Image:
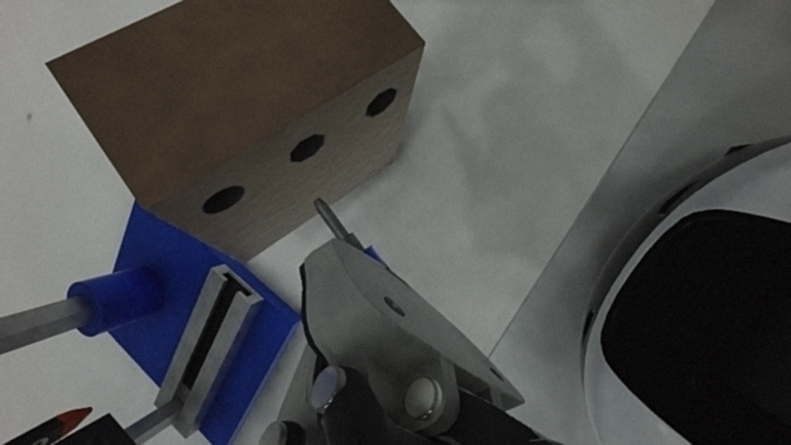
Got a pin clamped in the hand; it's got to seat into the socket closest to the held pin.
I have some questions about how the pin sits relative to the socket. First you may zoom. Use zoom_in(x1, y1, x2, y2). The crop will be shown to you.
zoom_in(220, 90, 400, 270)
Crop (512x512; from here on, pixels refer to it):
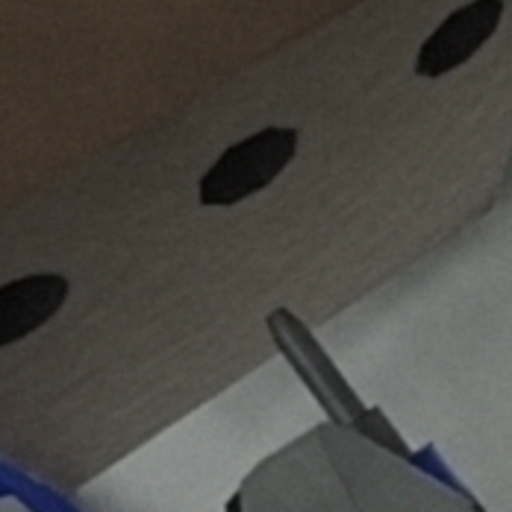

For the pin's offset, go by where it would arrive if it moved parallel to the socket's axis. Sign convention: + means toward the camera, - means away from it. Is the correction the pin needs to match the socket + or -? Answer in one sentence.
The correction is +.

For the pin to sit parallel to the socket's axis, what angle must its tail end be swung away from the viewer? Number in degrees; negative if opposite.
-10
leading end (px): (274, 312)
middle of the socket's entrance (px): (249, 167)
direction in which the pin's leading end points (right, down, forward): [-0.59, -0.81, -0.03]
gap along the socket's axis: 14.3 mm
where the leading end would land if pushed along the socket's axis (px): (200, 215)
